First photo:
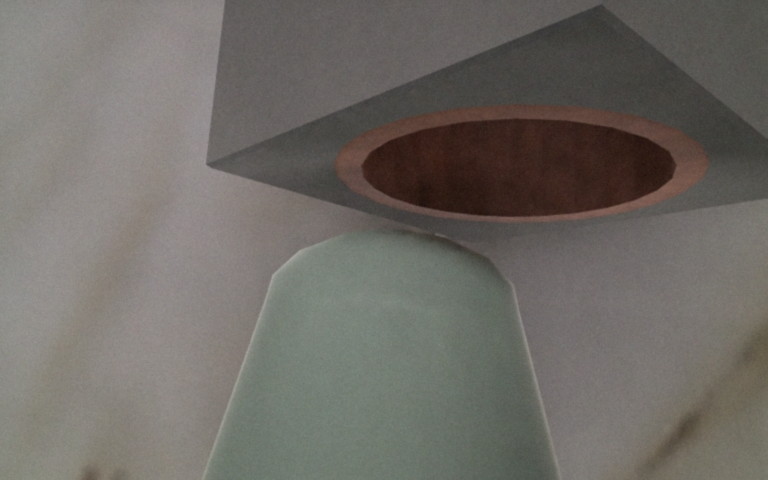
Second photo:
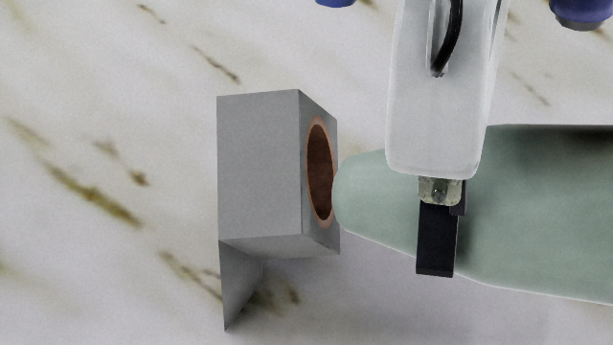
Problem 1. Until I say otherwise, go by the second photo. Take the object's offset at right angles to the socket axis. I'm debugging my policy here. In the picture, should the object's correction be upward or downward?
Upward

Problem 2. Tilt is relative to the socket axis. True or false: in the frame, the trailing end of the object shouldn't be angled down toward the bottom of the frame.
True

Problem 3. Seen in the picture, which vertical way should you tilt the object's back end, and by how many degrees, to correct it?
Up, 9°

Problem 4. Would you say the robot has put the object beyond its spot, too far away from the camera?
No

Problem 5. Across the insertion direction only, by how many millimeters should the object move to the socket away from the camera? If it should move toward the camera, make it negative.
+14 mm

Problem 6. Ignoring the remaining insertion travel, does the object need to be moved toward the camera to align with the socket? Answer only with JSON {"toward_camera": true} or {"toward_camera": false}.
{"toward_camera": false}

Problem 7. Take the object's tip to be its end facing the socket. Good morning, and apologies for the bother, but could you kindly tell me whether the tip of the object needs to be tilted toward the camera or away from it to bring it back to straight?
Away
